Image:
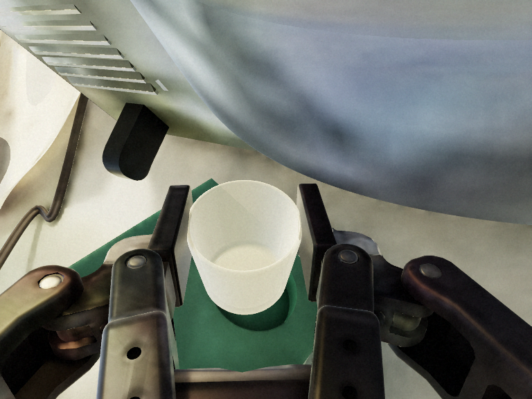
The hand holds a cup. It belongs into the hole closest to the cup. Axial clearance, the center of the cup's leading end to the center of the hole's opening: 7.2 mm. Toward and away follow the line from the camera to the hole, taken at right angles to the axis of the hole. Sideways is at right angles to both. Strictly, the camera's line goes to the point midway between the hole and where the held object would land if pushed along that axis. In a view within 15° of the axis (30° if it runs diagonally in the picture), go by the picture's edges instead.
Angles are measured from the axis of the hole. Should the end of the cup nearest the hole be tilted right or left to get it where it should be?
left
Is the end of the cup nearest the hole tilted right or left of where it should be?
right
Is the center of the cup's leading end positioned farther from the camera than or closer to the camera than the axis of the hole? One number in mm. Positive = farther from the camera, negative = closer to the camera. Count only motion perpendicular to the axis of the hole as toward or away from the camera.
-3
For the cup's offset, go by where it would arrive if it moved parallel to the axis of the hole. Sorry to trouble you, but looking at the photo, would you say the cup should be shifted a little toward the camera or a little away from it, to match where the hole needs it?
away
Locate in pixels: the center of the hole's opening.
[254, 286]
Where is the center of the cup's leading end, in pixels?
[245, 277]
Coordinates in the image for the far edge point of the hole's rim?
[272, 254]
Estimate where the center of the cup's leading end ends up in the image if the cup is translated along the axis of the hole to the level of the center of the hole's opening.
[241, 285]
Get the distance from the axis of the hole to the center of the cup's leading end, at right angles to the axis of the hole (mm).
6 mm
